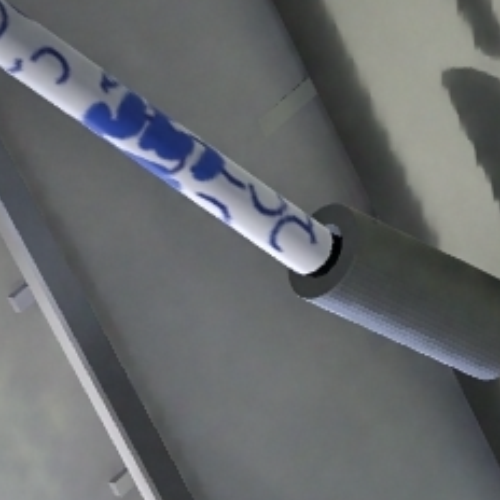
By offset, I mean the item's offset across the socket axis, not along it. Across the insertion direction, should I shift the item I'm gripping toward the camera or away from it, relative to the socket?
I should shift it away from the camera.

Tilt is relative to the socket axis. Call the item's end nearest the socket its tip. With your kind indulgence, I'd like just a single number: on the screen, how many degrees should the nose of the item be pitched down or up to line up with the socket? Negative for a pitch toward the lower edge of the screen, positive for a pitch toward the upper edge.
+8°

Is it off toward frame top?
No

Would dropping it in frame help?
No
